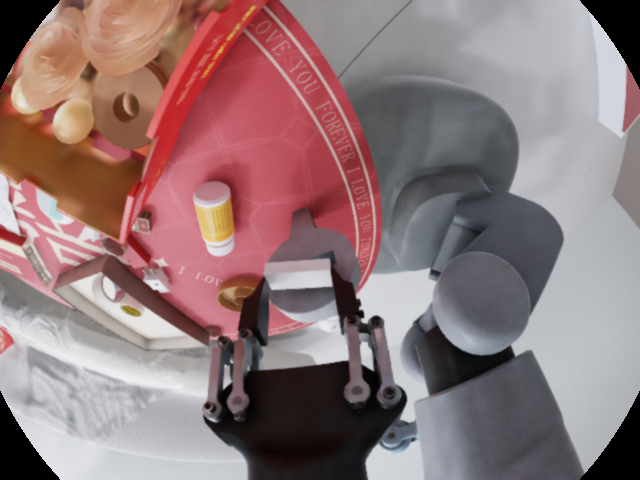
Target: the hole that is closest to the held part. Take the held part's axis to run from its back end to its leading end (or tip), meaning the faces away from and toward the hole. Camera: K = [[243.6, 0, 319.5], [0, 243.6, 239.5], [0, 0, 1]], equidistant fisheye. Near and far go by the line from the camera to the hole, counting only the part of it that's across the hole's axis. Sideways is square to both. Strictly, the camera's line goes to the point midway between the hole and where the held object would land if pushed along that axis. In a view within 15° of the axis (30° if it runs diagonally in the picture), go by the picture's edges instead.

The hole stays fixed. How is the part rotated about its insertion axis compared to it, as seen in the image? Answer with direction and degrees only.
clockwise 7 degrees
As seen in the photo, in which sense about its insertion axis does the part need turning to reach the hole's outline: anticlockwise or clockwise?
anticlockwise
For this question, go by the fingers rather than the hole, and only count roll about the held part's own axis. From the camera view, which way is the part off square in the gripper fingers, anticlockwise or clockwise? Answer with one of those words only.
clockwise
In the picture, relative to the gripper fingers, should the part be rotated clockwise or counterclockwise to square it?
It should be rotated counterclockwise.
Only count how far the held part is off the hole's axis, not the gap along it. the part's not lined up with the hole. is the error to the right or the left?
to the left
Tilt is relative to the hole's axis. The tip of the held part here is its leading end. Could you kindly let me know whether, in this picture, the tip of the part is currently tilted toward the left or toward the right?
The tip is tilted toward the left.
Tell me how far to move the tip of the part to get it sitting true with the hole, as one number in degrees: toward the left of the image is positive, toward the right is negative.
-14°
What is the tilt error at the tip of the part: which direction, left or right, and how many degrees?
Left, 14°
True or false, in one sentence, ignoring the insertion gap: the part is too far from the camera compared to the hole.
False, it is not too far from the camera.
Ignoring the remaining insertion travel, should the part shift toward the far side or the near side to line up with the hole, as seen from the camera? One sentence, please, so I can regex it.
It should shift toward the far side.
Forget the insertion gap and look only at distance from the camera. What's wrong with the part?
Too close to the camera.
